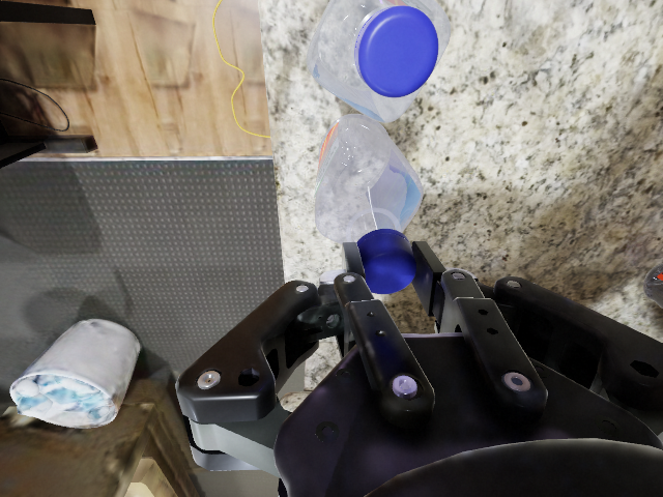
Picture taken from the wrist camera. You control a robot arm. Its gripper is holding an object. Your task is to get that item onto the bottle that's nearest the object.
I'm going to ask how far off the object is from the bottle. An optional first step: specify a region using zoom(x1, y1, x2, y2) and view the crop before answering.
zoom(330, 180, 440, 290)
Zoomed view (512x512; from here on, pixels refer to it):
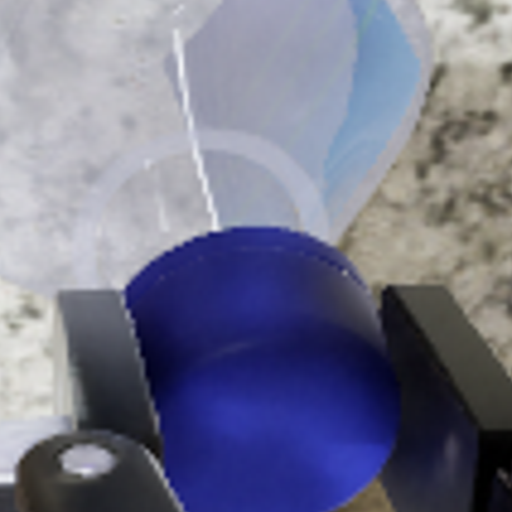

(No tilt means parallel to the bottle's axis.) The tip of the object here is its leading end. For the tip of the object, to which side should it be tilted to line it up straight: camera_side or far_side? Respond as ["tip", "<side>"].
["tip", "far_side"]

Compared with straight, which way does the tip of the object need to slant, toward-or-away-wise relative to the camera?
Away from the camera

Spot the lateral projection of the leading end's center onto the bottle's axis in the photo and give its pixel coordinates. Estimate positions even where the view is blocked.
(221, 339)

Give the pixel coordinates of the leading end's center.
(238, 334)

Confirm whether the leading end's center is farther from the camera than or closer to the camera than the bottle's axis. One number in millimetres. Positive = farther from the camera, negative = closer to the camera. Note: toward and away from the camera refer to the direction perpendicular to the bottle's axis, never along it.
-0.1

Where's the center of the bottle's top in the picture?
(214, 310)

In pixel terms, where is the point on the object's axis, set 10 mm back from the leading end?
(252, 393)

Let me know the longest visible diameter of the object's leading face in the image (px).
273

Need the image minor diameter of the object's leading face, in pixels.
206

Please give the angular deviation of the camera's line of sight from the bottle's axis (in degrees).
35

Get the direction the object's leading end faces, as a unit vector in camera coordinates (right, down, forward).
[-0.03, -0.63, 0.78]

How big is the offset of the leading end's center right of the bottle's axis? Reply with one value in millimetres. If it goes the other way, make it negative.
2.1

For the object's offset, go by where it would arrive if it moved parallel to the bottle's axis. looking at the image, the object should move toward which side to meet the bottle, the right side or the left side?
the left side

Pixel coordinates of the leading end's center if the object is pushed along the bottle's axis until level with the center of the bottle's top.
(231, 305)
